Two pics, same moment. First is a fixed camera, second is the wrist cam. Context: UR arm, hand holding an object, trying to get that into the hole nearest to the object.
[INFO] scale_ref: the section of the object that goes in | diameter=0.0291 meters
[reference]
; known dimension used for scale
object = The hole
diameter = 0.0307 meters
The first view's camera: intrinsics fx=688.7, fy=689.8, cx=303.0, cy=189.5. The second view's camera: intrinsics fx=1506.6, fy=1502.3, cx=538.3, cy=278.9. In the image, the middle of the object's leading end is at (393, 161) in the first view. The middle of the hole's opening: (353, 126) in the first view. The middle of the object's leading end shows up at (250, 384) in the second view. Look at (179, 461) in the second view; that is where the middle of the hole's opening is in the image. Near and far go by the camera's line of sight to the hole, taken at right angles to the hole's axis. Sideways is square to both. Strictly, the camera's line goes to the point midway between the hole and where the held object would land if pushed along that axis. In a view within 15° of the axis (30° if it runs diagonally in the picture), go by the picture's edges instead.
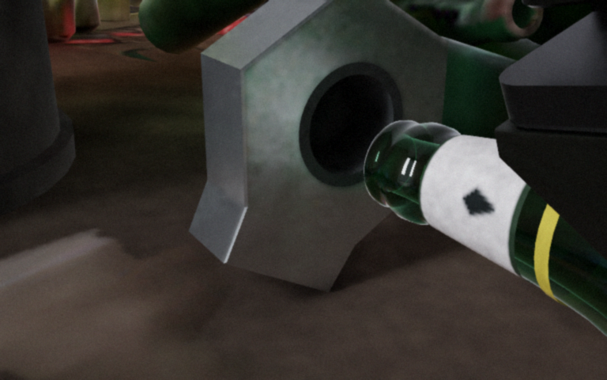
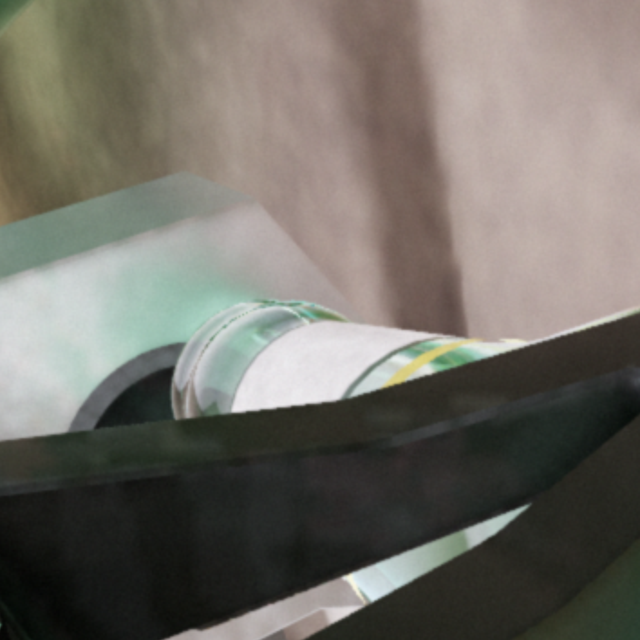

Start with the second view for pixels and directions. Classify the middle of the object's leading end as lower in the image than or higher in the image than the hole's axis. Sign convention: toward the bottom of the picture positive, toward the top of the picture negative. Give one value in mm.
-15.5
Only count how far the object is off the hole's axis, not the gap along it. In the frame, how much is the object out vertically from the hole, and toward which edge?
15.5 mm, toward the top edge
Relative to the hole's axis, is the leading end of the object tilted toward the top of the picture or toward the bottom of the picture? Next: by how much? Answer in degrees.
2.0° down
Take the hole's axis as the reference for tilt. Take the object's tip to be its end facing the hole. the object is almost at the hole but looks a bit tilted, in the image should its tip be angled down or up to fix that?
its tip should be angled up.
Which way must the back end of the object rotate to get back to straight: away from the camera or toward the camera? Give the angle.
Away from the camera, 5.4°
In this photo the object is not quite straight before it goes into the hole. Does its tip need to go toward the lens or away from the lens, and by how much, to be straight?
Toward the lens, 5.4°
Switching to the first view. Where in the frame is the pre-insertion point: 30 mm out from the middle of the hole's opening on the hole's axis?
(420, 155)
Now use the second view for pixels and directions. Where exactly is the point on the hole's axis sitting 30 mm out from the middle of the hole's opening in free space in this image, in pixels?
(271, 528)
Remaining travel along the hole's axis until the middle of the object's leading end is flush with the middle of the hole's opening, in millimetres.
6.5 mm
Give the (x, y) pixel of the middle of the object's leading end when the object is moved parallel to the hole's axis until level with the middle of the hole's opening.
(231, 372)
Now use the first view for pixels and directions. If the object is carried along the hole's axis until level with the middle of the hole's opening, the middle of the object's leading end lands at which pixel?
(379, 155)
